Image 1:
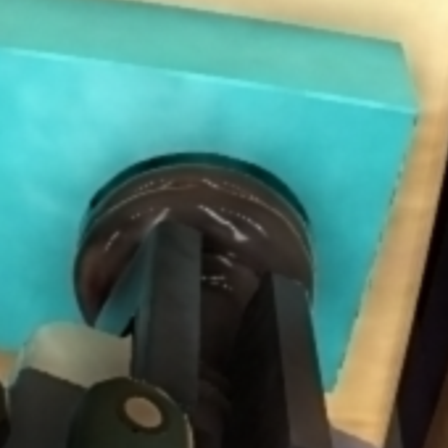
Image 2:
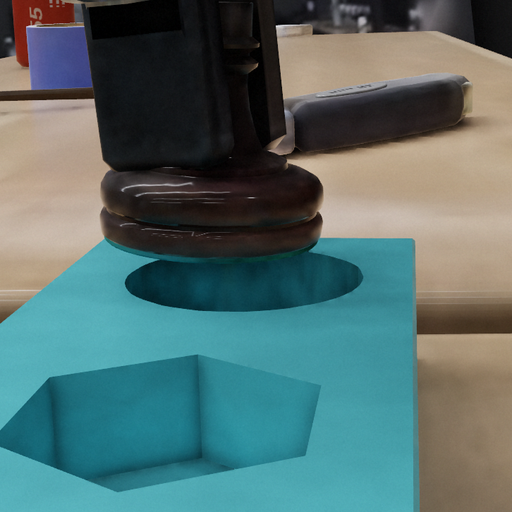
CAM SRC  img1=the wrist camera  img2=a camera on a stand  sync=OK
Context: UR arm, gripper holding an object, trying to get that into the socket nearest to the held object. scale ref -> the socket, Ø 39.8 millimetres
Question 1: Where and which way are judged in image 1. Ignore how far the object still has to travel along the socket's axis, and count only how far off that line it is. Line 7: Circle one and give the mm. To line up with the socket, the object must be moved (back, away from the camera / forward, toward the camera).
Back, away from the camera, 5.1 mm
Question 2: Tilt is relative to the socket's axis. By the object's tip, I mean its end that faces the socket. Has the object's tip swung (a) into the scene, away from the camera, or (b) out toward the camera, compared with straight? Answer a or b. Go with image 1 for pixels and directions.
b
